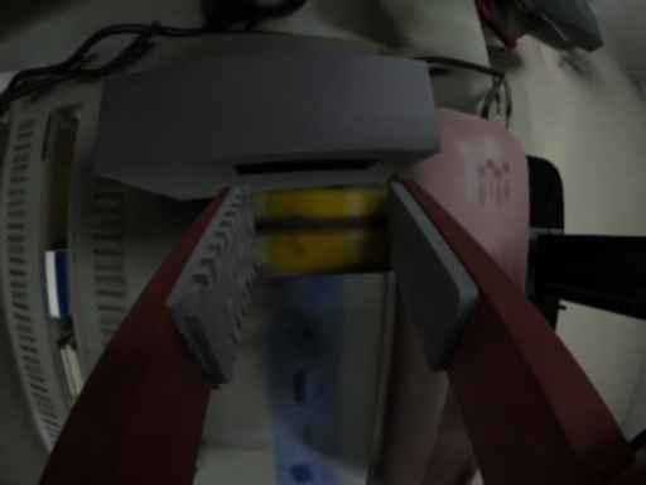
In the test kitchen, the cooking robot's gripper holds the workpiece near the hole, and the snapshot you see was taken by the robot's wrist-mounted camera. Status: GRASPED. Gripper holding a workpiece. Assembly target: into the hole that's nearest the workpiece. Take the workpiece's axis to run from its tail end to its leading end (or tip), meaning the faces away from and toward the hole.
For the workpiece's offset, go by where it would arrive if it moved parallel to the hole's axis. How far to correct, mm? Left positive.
3.3 mm

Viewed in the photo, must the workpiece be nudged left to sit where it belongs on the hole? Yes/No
Yes

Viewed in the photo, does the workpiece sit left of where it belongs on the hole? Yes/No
No

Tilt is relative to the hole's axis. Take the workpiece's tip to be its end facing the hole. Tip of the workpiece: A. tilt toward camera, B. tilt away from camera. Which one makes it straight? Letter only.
A

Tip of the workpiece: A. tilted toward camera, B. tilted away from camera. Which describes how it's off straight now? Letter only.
B

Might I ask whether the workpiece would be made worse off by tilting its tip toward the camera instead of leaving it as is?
No
